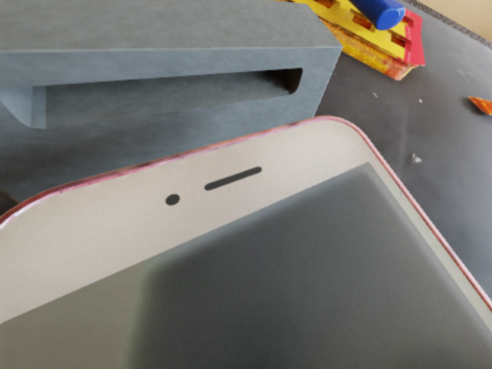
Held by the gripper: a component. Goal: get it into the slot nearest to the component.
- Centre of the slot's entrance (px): [196, 92]
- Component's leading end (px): [221, 152]
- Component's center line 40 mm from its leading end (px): [297, 350]
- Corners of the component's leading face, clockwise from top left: [16, 191], [330, 109], [322, 133], [58, 216]
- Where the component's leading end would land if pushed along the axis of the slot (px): [192, 74]
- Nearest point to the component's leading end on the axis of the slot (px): [224, 166]

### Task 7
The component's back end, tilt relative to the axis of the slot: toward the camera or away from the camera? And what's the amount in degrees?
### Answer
Toward, 1.5°

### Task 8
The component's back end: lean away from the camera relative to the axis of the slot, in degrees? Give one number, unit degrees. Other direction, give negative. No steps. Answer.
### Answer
-1.5

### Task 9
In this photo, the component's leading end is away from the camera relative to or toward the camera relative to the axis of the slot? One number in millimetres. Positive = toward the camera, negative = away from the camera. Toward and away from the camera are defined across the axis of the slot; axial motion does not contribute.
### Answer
7

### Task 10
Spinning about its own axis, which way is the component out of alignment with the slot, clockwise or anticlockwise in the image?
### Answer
It's out anticlockwise.

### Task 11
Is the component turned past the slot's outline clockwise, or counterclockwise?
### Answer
counterclockwise
